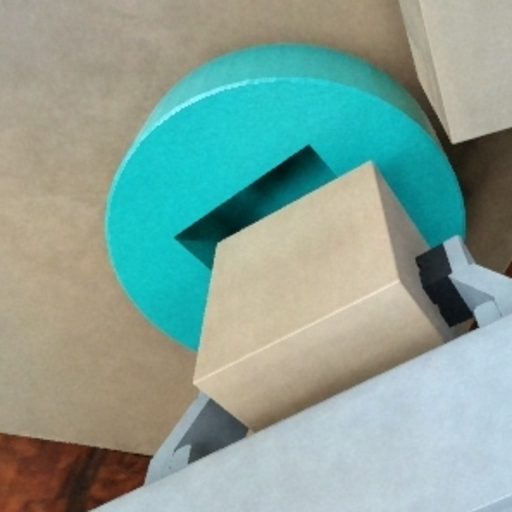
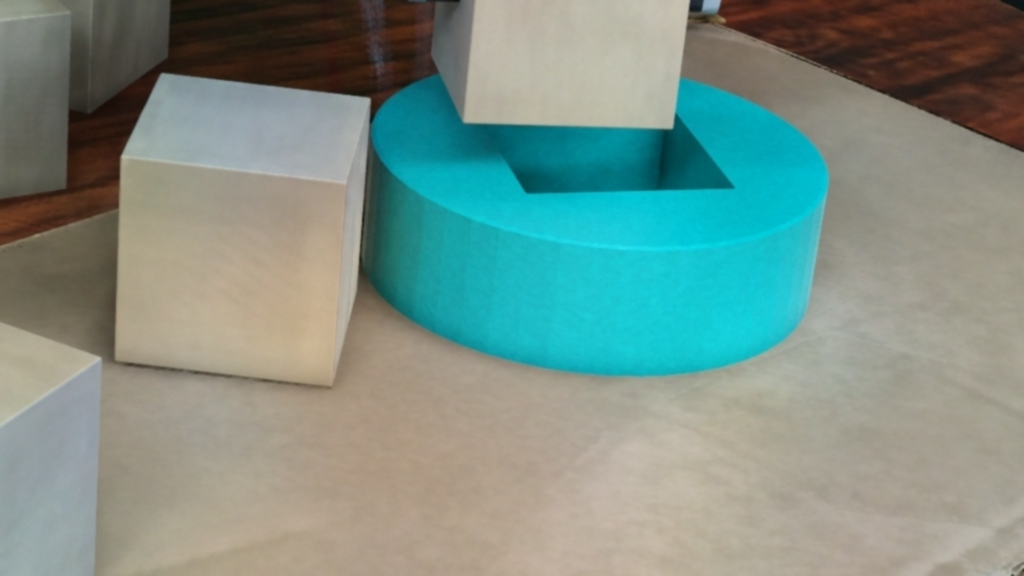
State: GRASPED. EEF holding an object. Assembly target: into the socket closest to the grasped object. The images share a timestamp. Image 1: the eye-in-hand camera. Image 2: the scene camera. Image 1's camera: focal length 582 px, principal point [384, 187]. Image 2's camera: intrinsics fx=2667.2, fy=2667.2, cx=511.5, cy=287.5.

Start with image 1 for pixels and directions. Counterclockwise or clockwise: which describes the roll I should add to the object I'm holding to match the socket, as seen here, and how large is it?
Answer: Counterclockwise, 5°.
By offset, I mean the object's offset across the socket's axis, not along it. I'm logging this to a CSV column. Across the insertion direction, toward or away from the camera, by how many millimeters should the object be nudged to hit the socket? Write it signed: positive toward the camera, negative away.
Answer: -4.8
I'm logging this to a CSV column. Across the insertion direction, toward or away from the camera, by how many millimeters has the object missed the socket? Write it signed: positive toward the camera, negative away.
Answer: 4.8
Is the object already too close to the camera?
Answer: Yes
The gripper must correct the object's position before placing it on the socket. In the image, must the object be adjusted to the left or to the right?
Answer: To the left
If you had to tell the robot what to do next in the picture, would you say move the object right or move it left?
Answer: I'd say move it left.
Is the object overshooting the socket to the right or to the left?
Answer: right
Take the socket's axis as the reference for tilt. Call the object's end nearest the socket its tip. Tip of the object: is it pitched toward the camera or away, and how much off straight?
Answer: Toward, 3°
